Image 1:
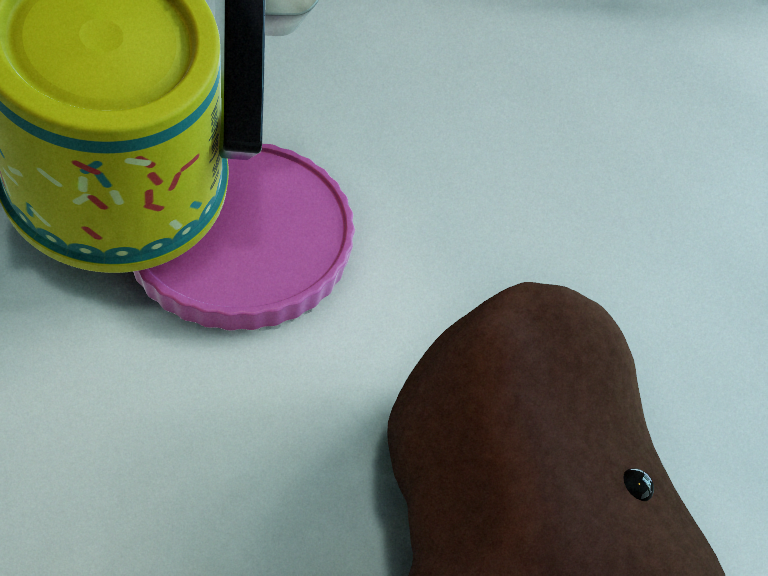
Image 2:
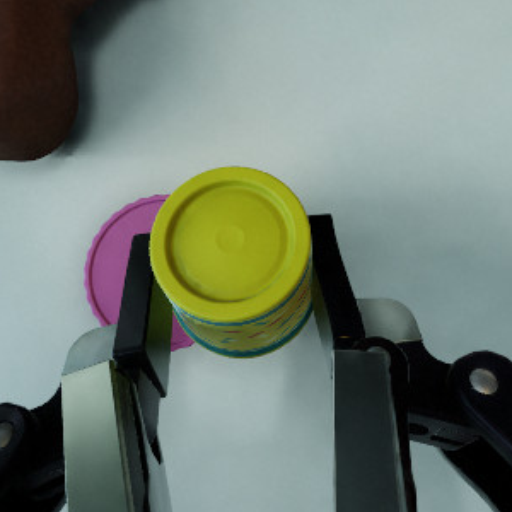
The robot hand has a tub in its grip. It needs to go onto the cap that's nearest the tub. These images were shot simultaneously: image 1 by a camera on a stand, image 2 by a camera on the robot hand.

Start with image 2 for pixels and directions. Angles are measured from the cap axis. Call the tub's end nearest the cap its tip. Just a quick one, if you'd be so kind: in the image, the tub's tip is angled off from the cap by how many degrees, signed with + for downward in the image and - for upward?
+14°

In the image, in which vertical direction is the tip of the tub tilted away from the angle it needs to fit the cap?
Down

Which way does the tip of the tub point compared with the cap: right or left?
Right

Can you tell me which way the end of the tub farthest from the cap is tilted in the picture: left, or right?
Left

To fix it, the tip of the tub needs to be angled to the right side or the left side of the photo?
It needs to be angled to the left side.

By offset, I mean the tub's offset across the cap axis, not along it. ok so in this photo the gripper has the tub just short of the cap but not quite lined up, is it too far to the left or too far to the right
too far to the right

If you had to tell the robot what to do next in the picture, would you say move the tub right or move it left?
I'd say move it left.

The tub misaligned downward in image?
Yes

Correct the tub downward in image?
No
